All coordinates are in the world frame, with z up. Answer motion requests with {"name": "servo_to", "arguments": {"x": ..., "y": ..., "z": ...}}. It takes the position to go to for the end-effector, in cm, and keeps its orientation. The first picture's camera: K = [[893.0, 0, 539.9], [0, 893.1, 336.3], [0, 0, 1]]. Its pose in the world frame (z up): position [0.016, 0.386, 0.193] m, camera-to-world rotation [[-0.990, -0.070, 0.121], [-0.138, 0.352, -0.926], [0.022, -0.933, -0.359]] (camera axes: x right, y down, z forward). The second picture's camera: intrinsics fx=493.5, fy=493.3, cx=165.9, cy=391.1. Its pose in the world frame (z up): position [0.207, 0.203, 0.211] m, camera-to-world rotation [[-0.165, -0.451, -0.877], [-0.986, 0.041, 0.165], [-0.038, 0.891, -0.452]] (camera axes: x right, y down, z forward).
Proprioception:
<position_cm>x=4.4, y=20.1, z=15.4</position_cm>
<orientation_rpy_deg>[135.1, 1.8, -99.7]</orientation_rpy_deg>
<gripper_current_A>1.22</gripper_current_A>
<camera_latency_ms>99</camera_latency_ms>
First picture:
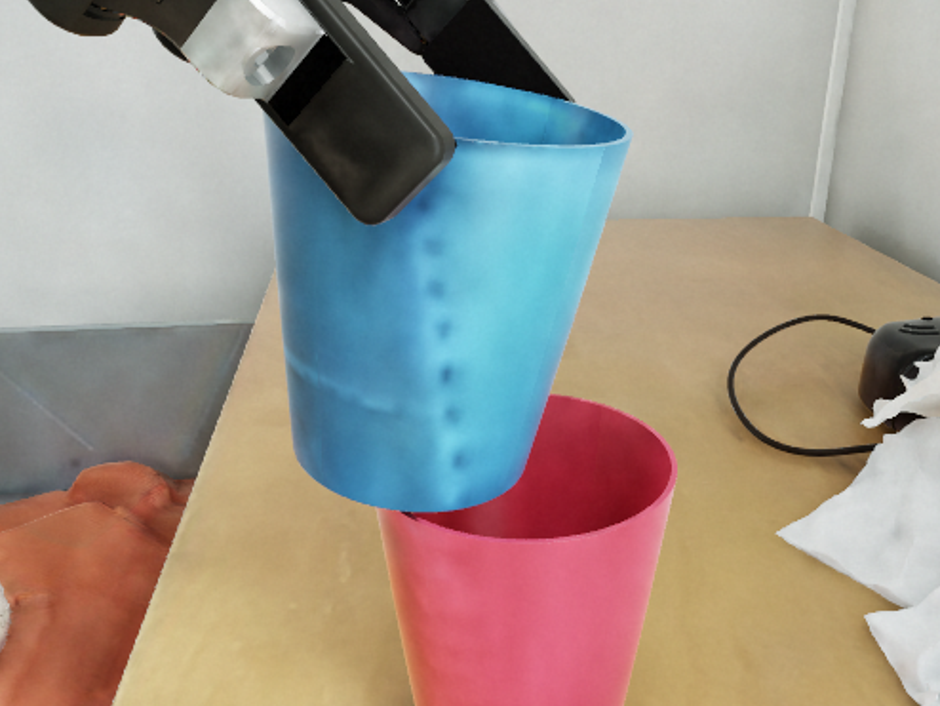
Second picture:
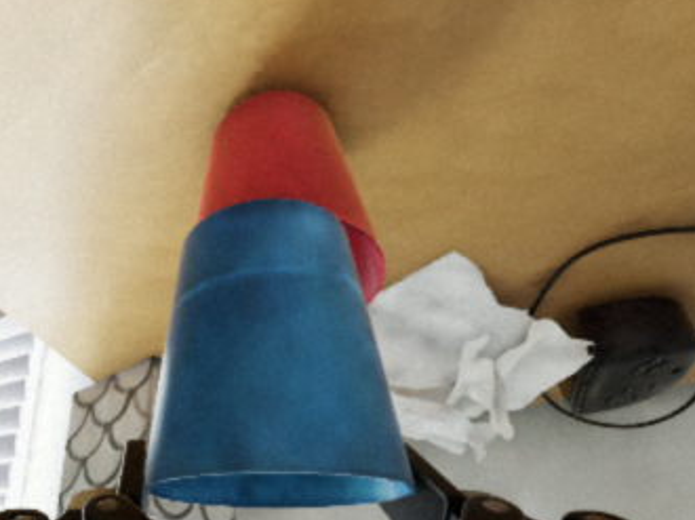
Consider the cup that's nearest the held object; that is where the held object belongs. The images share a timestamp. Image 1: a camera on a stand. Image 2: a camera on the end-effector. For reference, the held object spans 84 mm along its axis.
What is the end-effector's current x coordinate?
4.4
